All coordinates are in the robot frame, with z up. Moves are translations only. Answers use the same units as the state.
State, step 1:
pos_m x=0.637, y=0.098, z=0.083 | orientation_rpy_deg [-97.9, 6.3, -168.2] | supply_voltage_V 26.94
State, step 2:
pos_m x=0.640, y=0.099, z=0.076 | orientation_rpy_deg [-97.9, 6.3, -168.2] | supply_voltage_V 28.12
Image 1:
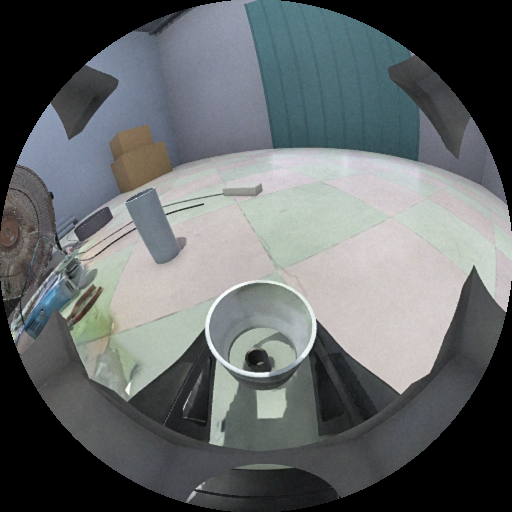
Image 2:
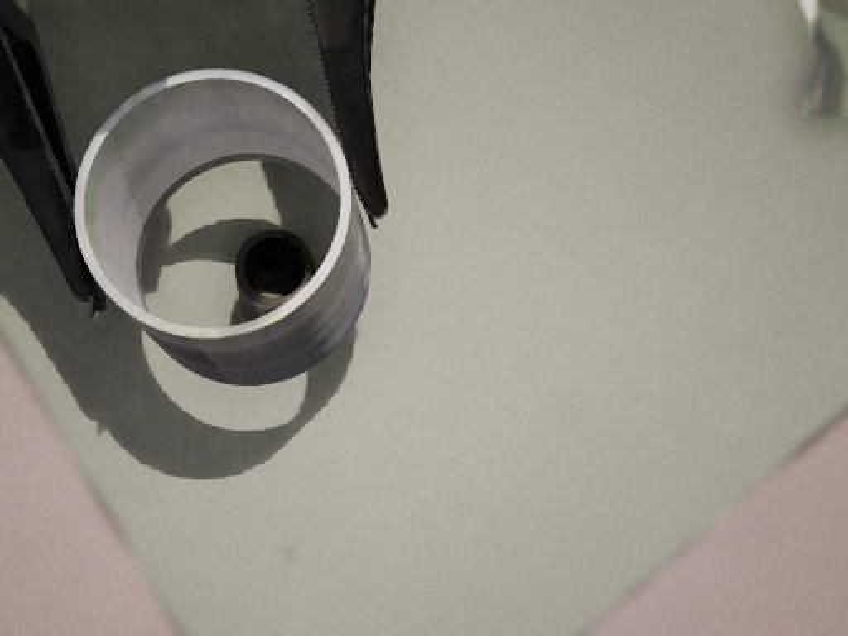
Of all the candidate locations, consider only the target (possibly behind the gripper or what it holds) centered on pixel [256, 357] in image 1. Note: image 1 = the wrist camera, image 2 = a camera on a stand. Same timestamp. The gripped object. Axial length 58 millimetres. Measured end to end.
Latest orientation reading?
[-97.9, 6.3, -168.2]
